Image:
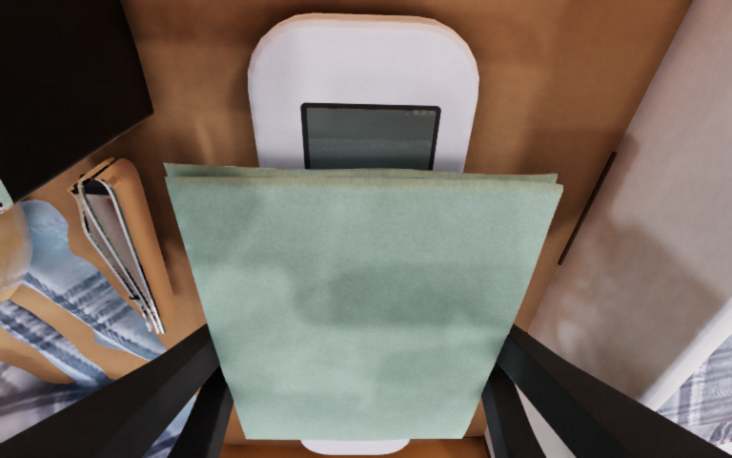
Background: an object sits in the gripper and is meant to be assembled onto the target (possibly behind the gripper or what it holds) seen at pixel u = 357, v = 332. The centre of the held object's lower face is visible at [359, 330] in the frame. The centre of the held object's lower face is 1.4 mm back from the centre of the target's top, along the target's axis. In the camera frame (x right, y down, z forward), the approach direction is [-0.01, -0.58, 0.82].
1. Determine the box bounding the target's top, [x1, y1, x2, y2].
[252, 24, 475, 457]
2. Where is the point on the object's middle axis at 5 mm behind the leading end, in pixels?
[359, 346]
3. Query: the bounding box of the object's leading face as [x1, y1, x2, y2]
[170, 160, 553, 420]
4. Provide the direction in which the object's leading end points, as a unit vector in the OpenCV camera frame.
[-0.01, -0.60, 0.80]
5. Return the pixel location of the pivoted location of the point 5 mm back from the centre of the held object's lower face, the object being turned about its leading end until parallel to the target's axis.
[359, 345]
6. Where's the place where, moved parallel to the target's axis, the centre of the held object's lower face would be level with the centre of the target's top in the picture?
[359, 325]
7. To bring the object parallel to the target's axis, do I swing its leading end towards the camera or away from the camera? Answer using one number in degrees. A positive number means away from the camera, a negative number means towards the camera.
1
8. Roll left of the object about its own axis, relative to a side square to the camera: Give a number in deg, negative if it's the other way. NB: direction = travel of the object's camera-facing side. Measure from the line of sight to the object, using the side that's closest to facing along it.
-1
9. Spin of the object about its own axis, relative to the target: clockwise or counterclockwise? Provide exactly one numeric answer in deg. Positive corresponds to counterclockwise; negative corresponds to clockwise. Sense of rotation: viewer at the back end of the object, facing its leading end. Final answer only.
0
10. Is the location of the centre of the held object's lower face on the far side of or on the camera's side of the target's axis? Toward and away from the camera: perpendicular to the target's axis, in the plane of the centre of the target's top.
camera's side
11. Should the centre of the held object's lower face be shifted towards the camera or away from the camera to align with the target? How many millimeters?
away, 3 mm
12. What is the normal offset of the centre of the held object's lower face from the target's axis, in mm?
3 mm
